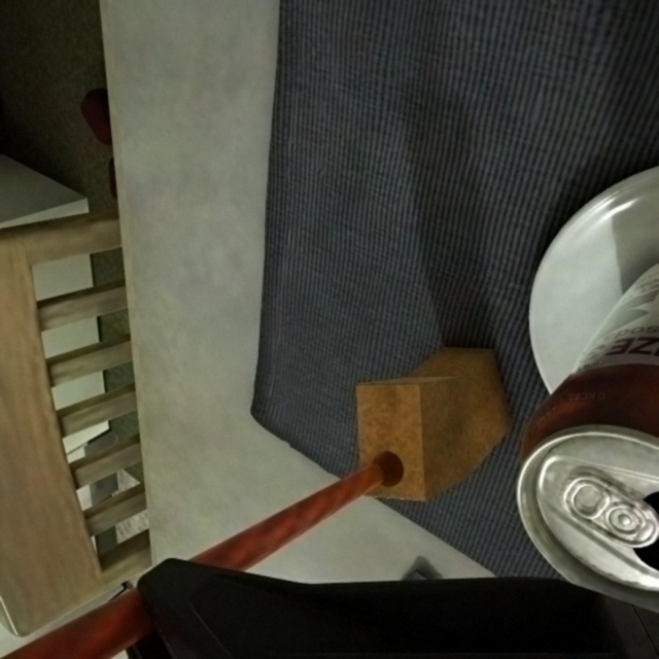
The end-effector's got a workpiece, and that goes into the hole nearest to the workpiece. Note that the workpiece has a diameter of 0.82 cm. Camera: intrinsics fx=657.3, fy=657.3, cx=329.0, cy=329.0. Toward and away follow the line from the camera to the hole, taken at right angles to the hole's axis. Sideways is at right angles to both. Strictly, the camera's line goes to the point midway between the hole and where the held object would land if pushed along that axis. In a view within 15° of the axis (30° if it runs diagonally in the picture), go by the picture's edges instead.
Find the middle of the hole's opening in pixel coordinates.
[387, 468]

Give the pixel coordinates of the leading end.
[373, 474]

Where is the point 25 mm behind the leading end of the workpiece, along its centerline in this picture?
[353, 486]

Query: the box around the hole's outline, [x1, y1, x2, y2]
[371, 450, 403, 486]

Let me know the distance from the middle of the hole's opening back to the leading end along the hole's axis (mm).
7.9 mm

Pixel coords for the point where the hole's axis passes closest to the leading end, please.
[378, 472]

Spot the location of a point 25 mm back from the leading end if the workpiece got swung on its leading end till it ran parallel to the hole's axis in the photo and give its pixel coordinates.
[342, 487]

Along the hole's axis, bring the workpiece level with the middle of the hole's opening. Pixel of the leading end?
[382, 471]

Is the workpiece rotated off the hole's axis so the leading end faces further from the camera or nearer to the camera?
Further

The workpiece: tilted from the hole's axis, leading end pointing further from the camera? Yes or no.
Yes

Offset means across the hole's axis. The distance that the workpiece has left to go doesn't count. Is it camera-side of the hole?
No.

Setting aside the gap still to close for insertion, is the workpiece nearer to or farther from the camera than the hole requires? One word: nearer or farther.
farther

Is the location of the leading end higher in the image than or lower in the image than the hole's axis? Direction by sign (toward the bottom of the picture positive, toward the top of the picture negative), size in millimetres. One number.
0.2
